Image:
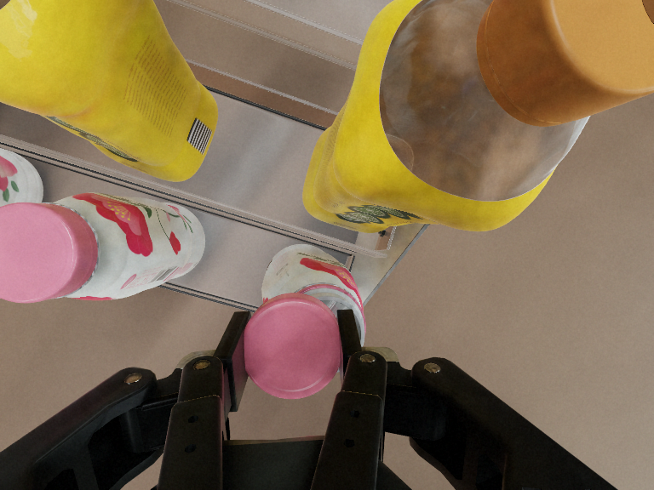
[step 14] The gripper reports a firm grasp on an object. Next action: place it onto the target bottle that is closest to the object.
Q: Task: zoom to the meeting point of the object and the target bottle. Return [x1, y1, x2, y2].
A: [170, 220, 440, 490]
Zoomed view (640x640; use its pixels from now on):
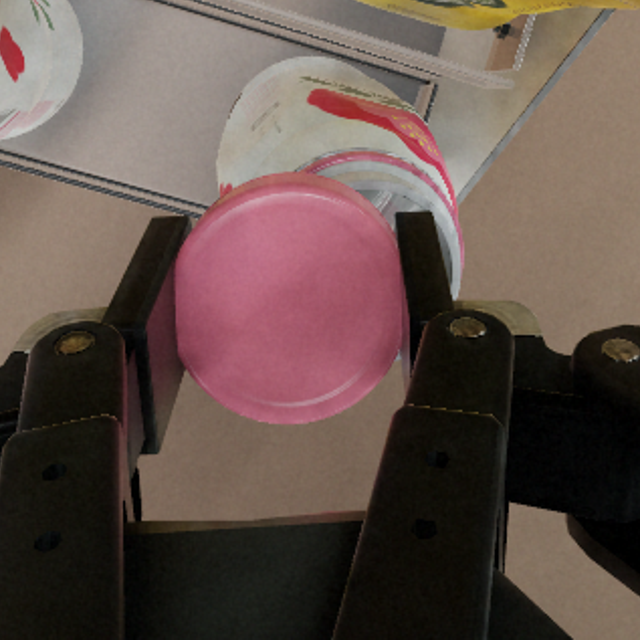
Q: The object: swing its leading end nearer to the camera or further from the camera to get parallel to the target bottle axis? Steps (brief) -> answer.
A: Leading end at [292, 286]
10 mm back along its center line: [289, 302]
If it were straight, that would be at [294, 303]
The difference has a component of 2.8 px nearer to the camera
At about 5.98 px/mm, that's 2.8 / 5.98 = 0.5 mm
Its rear end leans asin(0.5 / 10) = 3° that way, so its leading end points further from the camera
So: Nearer
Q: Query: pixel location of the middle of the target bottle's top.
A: [369, 273]
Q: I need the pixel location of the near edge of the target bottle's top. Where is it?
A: [343, 182]
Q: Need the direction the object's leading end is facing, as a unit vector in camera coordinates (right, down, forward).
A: [-0.03, -0.01, 1.00]
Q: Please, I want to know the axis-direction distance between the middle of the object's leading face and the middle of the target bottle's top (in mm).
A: 3.8
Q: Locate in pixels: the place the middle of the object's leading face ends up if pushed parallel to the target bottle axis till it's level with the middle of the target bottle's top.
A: [291, 280]
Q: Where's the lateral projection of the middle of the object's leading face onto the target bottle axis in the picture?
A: [371, 279]
